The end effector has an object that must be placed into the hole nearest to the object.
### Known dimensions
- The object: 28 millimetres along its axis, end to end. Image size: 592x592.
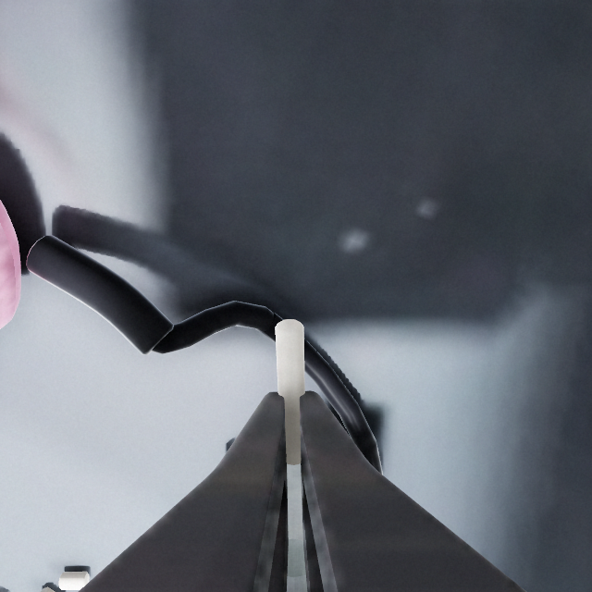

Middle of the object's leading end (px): [293, 458]
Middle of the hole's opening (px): [293, 557]
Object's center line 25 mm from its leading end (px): [289, 340]
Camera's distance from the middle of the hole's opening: 13.8 cm
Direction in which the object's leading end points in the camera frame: [0.02, 0.88, 0.47]
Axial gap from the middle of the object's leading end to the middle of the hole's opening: 26.2 mm
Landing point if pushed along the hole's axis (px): [289, 558]
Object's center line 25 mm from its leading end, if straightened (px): [298, 340]

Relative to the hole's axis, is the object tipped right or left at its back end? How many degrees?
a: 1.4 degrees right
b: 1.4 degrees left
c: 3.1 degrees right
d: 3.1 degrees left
d

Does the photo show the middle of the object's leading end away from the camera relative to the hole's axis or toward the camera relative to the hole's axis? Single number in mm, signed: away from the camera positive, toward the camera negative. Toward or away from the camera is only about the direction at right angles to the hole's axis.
-0.3

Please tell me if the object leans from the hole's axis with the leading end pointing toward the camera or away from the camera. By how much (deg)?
Away, 0.2 degrees
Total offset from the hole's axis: 0.7 mm
